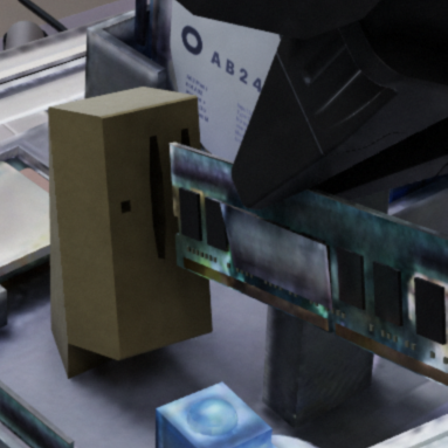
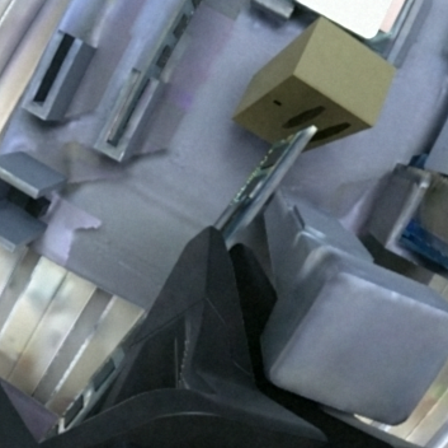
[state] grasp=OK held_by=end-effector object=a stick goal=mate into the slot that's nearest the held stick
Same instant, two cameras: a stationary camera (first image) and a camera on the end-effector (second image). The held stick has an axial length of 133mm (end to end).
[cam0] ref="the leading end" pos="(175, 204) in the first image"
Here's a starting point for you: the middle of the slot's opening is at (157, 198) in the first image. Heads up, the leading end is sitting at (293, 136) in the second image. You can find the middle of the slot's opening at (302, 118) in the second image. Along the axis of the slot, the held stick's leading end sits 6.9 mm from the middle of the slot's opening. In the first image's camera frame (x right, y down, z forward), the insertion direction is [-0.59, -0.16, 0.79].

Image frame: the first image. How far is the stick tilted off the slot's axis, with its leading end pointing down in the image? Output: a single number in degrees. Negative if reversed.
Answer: -4

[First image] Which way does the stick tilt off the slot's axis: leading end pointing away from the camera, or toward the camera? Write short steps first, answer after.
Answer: Leading end at (175, 204)
50 mm back along its center line: (280, 245)
If it were straight, that would be at (315, 236)
The difference has a component of 29.9 px toward the camera
At about 3.3 px/mm, that's 29.9 / 3.3 = 9.1 mm
Its back end leans asin(9.1 / 50) = 10° that way, so its leading end points away from the camera
Answer: Away
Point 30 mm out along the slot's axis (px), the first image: (237, 217)
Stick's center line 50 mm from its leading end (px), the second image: (199, 259)
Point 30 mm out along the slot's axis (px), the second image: (264, 199)
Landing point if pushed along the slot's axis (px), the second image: (302, 118)
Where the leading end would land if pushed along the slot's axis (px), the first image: (158, 200)

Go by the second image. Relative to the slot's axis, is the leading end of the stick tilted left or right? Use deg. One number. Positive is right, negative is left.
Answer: +11

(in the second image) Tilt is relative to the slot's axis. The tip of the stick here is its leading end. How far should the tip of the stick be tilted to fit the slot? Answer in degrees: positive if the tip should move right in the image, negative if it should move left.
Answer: -11°
